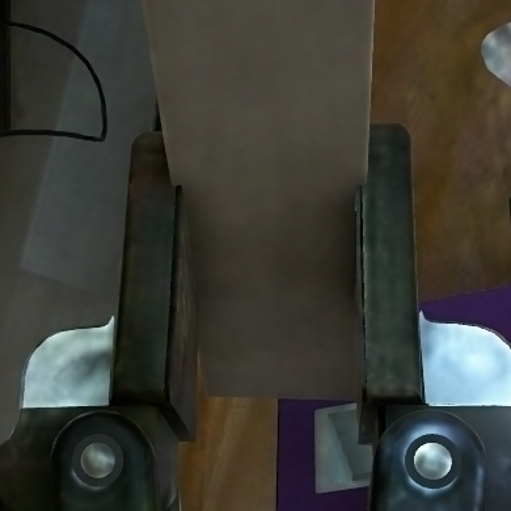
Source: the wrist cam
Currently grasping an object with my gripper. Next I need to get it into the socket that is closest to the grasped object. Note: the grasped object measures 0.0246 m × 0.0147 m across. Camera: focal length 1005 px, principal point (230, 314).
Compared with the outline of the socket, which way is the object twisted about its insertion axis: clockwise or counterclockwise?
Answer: It's twisted clockwise.
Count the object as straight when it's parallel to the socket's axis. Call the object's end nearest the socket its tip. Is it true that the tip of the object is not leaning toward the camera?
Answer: Yes
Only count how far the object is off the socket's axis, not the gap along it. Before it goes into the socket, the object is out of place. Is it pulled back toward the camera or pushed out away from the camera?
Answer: Pushed out
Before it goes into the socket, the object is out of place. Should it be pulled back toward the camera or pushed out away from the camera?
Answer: Pulled back
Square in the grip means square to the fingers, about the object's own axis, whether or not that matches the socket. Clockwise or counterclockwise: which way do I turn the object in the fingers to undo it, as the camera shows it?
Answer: counterclockwise
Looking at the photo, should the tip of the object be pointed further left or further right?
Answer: It should be pointed further right.
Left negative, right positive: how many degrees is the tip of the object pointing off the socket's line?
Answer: -12°
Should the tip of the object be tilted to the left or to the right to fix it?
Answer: The tip should be tilted to the right.
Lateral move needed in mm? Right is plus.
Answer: 14 mm
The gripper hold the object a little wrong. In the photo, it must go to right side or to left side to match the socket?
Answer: Right side
